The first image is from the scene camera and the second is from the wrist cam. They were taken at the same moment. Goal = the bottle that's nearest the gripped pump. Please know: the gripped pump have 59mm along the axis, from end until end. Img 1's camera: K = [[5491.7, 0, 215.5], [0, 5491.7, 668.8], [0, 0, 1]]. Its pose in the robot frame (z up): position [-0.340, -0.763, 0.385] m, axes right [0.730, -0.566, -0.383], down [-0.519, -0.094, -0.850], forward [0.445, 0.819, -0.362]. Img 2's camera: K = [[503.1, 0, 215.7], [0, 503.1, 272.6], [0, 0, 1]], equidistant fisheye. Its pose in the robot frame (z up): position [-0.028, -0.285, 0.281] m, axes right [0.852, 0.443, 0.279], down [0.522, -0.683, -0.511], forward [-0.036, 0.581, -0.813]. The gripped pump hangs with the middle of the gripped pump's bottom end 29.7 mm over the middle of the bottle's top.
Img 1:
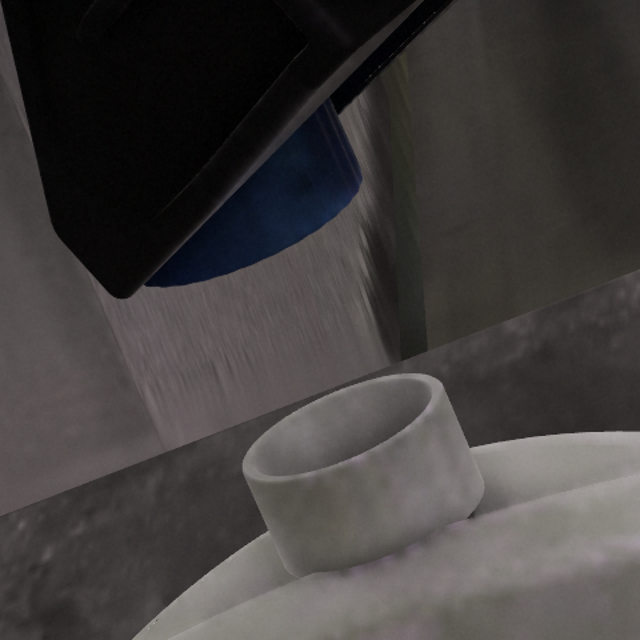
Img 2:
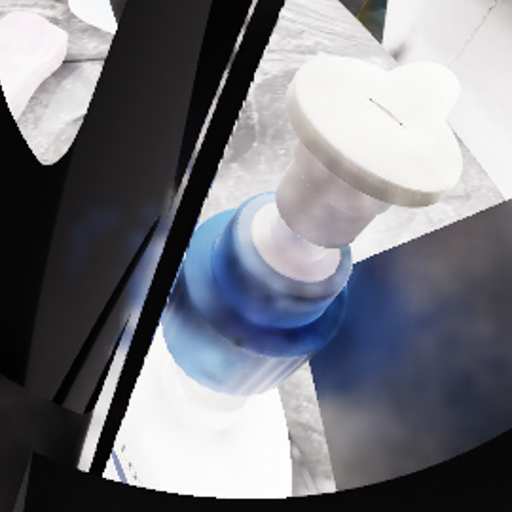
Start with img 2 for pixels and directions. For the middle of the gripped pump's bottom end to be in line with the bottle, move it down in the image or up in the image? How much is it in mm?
3 mm up
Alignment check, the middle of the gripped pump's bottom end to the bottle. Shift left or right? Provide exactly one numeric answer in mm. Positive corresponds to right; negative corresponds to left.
6
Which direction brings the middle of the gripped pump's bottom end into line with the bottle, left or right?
Right
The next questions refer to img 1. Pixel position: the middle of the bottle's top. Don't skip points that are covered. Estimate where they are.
(341, 426)
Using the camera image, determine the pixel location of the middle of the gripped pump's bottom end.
(247, 227)
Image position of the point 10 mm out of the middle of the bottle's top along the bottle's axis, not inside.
(310, 353)
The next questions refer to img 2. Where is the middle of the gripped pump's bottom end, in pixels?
(233, 327)
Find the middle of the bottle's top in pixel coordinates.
(220, 369)
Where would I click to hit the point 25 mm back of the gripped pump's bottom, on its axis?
(281, 261)
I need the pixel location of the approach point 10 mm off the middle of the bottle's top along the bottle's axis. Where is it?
(232, 354)
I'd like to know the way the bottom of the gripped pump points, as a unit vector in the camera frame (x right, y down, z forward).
[-0.28, 0.52, 0.81]
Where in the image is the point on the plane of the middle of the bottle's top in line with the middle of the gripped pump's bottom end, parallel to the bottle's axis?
(197, 376)
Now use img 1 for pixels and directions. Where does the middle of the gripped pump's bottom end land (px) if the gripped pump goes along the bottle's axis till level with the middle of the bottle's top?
(342, 446)
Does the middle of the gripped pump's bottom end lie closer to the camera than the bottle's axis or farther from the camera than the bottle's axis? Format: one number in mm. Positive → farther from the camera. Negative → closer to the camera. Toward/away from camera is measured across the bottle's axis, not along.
-7
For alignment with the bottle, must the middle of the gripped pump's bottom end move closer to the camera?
No
